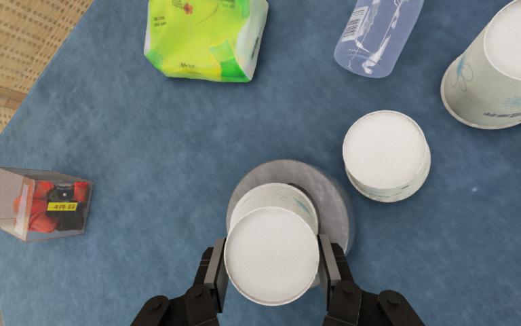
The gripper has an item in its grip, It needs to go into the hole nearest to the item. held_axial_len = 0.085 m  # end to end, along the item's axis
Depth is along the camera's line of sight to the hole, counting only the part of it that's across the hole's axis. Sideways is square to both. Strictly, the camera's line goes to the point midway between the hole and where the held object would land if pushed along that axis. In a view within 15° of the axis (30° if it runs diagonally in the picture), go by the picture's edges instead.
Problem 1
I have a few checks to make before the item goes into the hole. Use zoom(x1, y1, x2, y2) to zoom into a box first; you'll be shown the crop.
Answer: zoom(130, 66, 390, 326)
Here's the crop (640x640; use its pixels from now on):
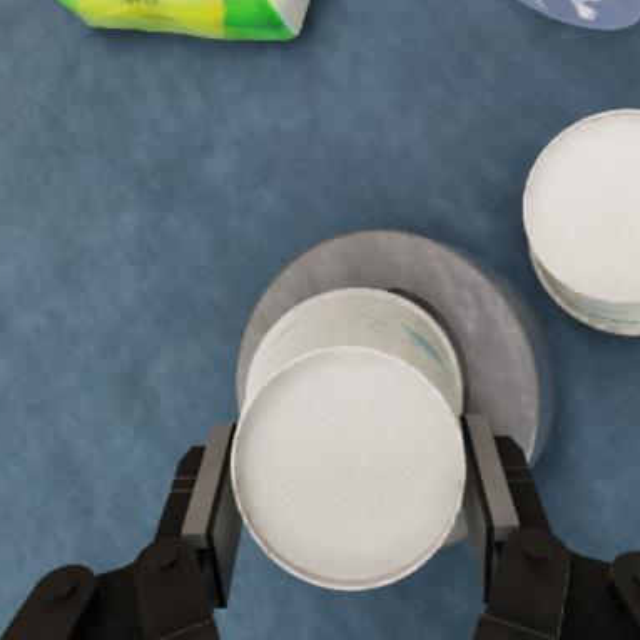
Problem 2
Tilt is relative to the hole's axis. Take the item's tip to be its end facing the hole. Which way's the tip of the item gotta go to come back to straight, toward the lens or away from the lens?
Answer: Toward
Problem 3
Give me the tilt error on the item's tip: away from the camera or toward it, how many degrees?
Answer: Away from the camera, 20°
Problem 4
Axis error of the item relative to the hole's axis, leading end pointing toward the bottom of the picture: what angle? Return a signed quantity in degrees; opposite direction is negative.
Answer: -9
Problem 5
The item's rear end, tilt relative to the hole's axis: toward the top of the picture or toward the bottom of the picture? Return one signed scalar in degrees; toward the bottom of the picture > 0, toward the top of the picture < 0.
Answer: 9
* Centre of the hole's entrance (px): (371, 389)
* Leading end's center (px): (356, 398)
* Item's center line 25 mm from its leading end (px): (355, 413)
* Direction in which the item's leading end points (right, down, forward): [0.06, 0.05, 1.00]
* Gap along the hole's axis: 17.8 mm
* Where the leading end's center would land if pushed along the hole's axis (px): (375, 392)
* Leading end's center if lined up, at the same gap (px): (353, 394)
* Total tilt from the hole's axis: 22°
